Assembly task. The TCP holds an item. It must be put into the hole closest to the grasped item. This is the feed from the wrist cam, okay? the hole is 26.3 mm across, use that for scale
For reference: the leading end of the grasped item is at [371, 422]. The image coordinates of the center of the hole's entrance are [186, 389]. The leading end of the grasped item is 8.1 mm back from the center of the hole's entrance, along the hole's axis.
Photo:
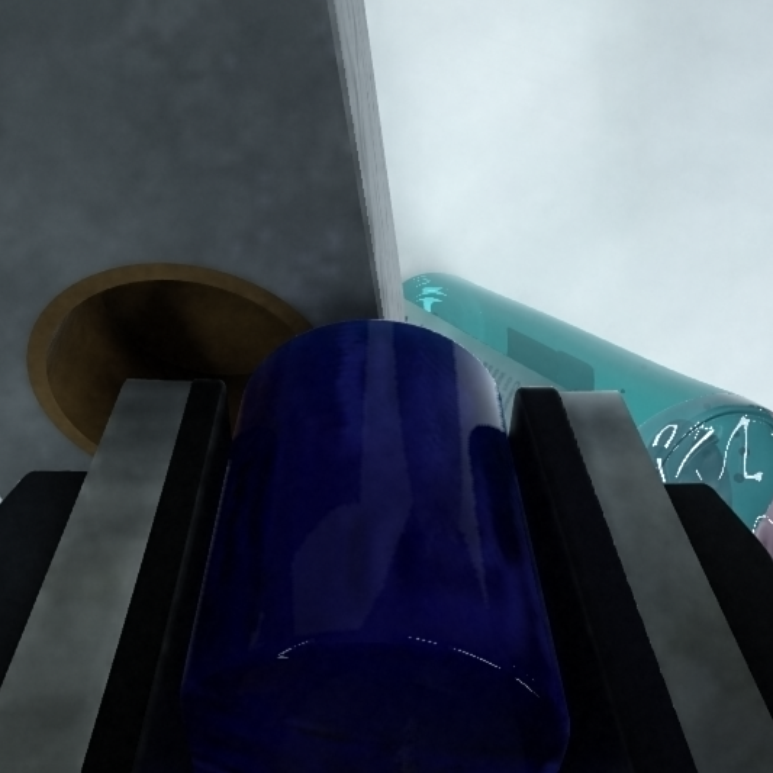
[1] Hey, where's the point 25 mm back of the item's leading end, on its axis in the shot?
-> [367, 724]

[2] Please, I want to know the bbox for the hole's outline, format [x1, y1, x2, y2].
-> [46, 280, 321, 477]

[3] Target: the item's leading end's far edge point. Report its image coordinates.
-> [350, 507]

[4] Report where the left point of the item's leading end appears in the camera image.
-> [241, 403]

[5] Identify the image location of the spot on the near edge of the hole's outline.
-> [191, 281]

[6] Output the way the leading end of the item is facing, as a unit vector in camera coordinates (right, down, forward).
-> [0.01, -0.58, 0.81]

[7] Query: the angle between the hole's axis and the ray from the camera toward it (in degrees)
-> 46°

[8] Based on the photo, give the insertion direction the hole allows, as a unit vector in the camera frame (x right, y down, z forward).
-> [0.00, -0.62, 0.79]

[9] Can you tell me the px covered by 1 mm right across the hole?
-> 10.6

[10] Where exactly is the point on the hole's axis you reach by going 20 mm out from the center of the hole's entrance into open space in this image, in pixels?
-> [135, 574]

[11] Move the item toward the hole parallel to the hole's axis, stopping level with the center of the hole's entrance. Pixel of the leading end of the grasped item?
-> [372, 358]

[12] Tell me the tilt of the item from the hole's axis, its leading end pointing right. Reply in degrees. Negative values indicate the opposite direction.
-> 1

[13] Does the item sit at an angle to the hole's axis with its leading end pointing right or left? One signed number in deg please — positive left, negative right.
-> -1

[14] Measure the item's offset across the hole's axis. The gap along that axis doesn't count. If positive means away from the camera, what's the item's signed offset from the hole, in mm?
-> -7.3 mm

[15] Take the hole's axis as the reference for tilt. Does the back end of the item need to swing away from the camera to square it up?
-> Yes

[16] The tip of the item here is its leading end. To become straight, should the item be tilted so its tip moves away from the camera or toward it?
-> It should be tilted so its tip moves toward the camera.
